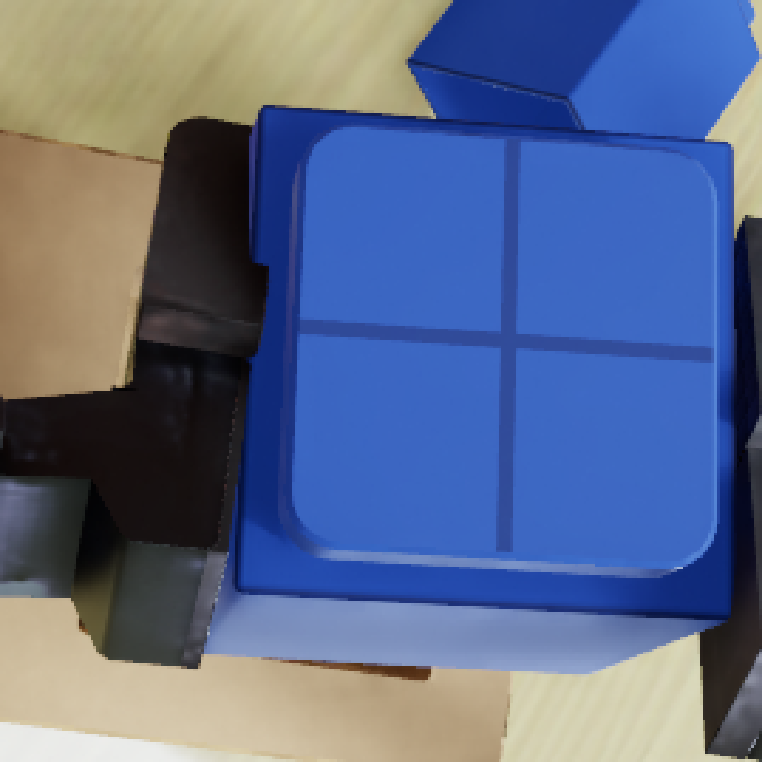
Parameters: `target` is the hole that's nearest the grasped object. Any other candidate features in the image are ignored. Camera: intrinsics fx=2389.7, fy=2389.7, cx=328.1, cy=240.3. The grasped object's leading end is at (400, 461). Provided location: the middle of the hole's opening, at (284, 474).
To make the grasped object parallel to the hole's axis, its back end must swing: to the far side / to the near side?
far side
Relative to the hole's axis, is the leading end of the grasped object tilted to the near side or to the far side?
far side
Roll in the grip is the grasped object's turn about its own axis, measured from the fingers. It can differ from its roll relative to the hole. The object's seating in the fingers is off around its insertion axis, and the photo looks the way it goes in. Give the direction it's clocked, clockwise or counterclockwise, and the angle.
counterclockwise, 5.9°
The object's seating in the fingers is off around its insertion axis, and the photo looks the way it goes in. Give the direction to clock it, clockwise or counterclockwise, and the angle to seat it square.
clockwise, 5.9°
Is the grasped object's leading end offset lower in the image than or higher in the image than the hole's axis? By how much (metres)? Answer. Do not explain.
0.0006 m higher
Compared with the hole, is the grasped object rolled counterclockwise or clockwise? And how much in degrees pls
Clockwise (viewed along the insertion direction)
4.4° counterclockwise
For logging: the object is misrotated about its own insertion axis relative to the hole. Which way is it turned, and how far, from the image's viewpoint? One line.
counterclockwise 4.4 degrees
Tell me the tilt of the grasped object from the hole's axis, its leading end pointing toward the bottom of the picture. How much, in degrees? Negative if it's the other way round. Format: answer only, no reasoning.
+9.2
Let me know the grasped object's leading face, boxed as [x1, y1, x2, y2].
[188, 252, 600, 676]
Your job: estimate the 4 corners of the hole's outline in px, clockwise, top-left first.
(135, 262), (478, 326), (429, 682), (76, 632)
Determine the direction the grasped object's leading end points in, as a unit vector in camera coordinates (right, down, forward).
[-0.12, 0.26, 0.96]
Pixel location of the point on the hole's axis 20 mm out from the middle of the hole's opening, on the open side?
(349, 471)
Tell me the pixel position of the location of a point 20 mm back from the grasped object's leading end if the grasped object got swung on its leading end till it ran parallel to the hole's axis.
(491, 456)
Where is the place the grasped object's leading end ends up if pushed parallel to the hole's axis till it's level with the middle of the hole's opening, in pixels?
(283, 468)
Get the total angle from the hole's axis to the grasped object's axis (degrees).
13.0
